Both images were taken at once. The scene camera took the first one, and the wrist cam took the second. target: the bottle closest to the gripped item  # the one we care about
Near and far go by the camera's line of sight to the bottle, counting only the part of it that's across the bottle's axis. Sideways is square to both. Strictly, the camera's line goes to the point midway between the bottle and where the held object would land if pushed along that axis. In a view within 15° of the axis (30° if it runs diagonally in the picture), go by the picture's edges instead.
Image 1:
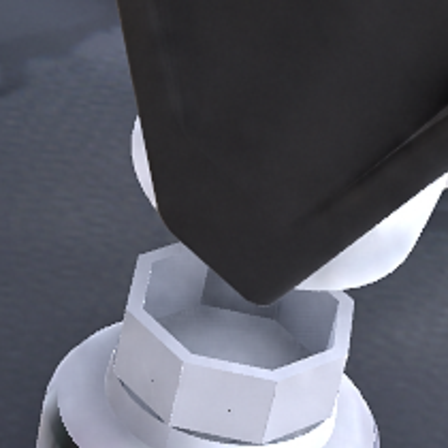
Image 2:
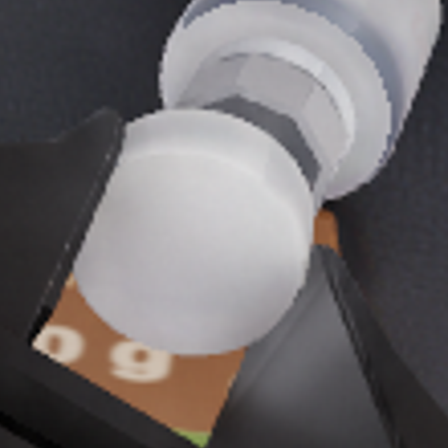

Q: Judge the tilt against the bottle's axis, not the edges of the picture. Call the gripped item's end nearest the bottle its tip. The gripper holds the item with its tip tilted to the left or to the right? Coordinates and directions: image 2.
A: The tip is tilted to the left.
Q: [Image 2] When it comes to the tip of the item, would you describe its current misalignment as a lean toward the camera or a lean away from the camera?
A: Away
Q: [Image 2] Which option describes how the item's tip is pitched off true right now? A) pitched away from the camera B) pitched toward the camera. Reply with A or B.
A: A
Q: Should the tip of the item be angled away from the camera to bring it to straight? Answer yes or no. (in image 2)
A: no
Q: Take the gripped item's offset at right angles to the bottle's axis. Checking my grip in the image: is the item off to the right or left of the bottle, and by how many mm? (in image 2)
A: Left, 2.2 mm
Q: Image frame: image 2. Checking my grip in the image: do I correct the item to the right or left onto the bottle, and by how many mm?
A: Right, 2.2 mm
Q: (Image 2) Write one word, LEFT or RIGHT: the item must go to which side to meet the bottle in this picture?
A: RIGHT
